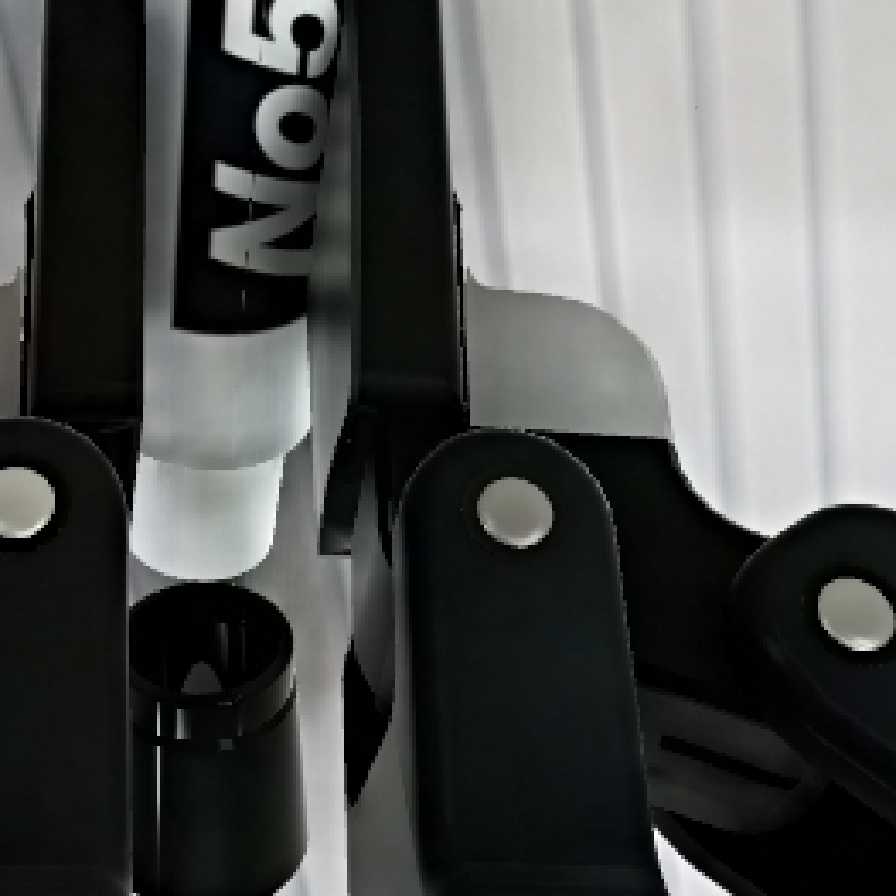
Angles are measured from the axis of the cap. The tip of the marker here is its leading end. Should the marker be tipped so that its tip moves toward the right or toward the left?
Its tip should move toward the right.
